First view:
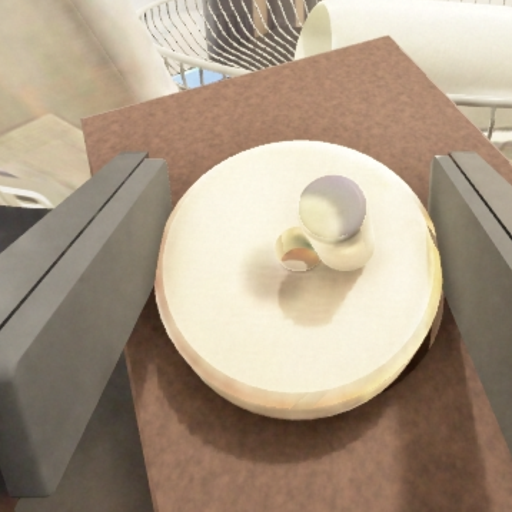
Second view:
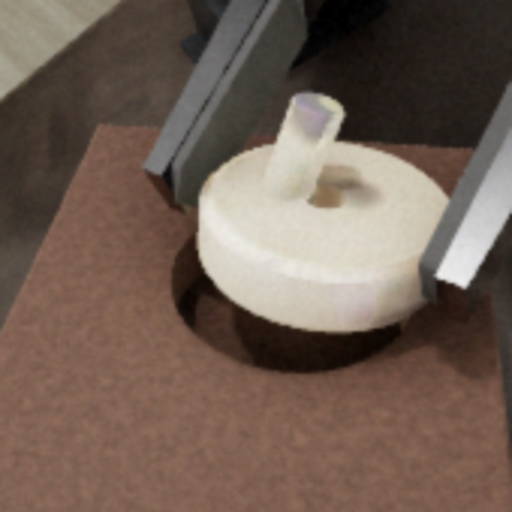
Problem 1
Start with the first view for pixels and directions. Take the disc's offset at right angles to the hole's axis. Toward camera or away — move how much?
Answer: 3.1 mm away from the camera.
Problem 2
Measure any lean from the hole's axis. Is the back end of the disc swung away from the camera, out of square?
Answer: No
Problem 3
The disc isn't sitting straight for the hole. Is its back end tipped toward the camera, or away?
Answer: Toward
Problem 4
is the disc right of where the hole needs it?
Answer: no
